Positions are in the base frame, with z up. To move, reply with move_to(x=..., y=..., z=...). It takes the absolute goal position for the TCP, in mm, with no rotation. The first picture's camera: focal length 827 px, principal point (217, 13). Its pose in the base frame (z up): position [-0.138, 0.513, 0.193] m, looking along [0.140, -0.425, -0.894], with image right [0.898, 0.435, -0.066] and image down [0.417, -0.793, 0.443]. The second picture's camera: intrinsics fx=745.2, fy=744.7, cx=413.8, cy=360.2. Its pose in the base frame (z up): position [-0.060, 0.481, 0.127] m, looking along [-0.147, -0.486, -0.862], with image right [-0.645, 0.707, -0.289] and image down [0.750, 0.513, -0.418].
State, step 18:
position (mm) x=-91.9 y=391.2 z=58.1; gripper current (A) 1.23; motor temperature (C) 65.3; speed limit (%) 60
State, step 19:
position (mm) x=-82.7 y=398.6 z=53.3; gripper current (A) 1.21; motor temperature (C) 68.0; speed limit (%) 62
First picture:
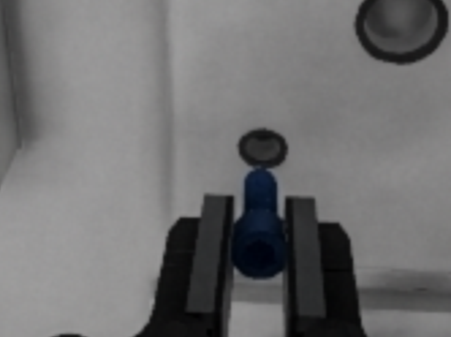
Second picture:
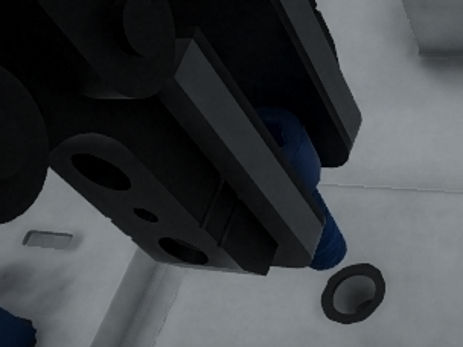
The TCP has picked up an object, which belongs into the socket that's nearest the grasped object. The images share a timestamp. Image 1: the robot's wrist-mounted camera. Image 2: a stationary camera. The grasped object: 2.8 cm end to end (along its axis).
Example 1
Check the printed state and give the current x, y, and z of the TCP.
x=-82.7 y=398.6 z=53.3
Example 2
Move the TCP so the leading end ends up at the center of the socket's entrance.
move_to(x=-82.4, y=398.9, z=39.4)
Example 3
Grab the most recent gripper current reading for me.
1.21 A
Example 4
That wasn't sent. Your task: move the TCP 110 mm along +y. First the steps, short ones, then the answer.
Now at x=-82.7 y=398.6 z=53.3
Move by x=0.0 y=110.0 z=0.0
x: -82.7 + 0.0 = -82.7
y: 398.6 + 110.0 = 508.6
z: 53.3 + 0.0 = 53.3
Answer: move_to(x=-82.7, y=508.6, z=53.3)
